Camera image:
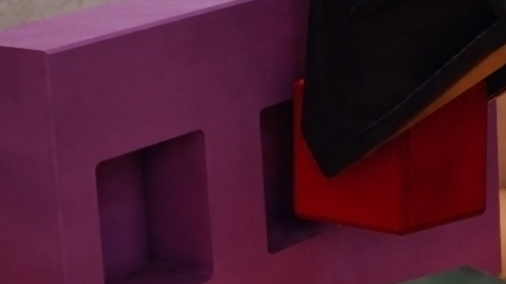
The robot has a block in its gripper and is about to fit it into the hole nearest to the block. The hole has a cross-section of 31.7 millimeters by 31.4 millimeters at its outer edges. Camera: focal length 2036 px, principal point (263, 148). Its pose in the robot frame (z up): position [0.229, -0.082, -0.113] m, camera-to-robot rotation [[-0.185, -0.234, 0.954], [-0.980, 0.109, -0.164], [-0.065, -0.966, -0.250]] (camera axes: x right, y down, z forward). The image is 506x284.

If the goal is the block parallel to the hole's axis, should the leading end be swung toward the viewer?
yes
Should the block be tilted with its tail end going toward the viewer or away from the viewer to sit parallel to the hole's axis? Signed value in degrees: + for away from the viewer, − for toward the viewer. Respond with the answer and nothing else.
2
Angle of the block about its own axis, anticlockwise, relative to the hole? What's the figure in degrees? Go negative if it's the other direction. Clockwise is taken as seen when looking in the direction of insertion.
-5
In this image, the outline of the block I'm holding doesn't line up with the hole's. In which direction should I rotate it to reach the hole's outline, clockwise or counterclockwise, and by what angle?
Counterclockwise, 5°.
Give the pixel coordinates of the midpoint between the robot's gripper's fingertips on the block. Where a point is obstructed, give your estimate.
(357, 135)
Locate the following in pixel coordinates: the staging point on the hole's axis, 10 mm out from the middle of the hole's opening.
(347, 171)
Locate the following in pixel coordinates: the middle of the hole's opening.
(310, 166)
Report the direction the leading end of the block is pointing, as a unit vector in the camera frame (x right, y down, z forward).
[-0.75, -0.11, 0.66]
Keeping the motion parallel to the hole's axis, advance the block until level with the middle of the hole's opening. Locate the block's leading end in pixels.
(323, 138)
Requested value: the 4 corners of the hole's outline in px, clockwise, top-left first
(258, 109), (350, 79), (357, 218), (268, 256)
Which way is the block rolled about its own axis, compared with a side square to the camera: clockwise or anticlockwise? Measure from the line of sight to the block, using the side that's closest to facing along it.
anticlockwise
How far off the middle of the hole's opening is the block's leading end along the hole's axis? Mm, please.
3.1 mm
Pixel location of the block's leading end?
(335, 140)
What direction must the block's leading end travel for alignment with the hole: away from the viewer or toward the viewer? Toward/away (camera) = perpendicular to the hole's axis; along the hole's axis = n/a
toward
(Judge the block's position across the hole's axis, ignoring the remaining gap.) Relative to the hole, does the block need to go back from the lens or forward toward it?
Forward toward the lens, 3.4 mm.
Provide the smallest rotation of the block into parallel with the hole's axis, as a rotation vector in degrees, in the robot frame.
[0, -1, 2]
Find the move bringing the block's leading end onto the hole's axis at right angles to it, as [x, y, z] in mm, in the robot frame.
[-3.3, 4.0, -4.8]
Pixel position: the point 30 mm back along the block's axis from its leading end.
(448, 155)
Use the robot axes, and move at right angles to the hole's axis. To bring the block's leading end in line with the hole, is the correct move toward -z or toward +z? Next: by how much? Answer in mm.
-z, 4.8 mm
